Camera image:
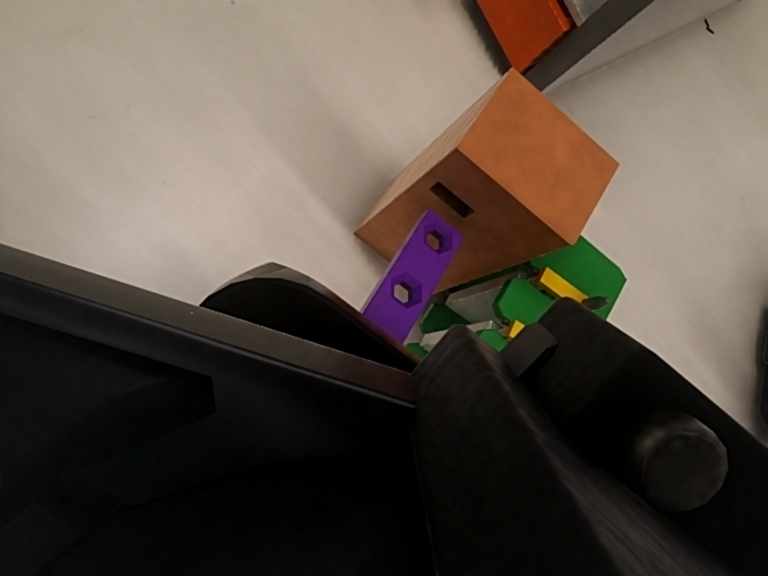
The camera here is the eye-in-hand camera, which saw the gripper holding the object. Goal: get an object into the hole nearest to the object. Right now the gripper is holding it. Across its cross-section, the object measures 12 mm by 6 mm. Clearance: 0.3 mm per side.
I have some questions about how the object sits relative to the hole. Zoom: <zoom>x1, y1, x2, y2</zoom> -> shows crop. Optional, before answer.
<zoom>290, 170, 530, 410</zoom>
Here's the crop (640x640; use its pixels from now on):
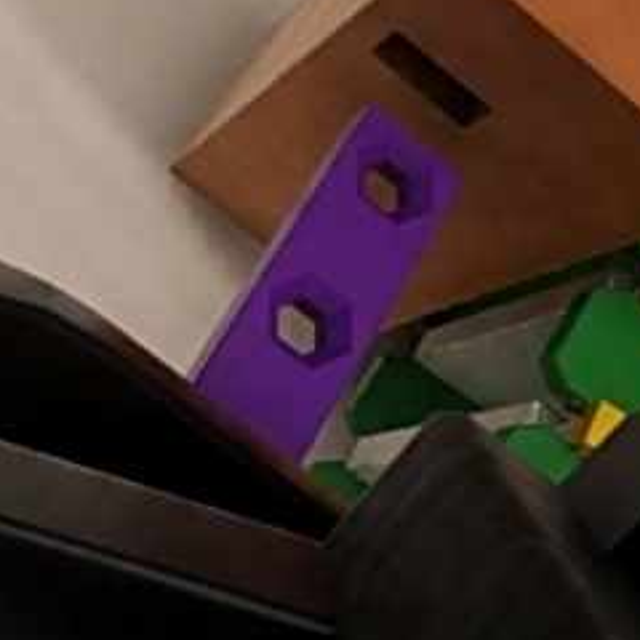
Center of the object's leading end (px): [404, 151]
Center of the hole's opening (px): [431, 80]
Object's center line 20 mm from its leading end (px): [313, 301]
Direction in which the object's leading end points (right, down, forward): [0.47, -0.75, 0.47]
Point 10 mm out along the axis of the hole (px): [380, 156]
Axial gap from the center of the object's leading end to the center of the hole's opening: 7.2 mm
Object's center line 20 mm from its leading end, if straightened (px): [298, 309]
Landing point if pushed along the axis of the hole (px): [440, 98]
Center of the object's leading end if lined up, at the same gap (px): [394, 134]
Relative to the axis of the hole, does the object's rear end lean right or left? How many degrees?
2 degrees right
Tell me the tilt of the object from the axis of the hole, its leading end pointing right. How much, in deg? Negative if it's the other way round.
-2
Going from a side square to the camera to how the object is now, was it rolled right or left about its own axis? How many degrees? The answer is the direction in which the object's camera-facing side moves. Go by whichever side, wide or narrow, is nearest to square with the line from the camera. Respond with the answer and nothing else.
12 degrees right
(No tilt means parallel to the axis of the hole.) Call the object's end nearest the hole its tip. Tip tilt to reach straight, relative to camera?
10° toward the camera.
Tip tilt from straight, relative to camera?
10° away from the camera.
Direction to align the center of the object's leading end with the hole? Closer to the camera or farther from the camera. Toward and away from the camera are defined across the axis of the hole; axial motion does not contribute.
Closer
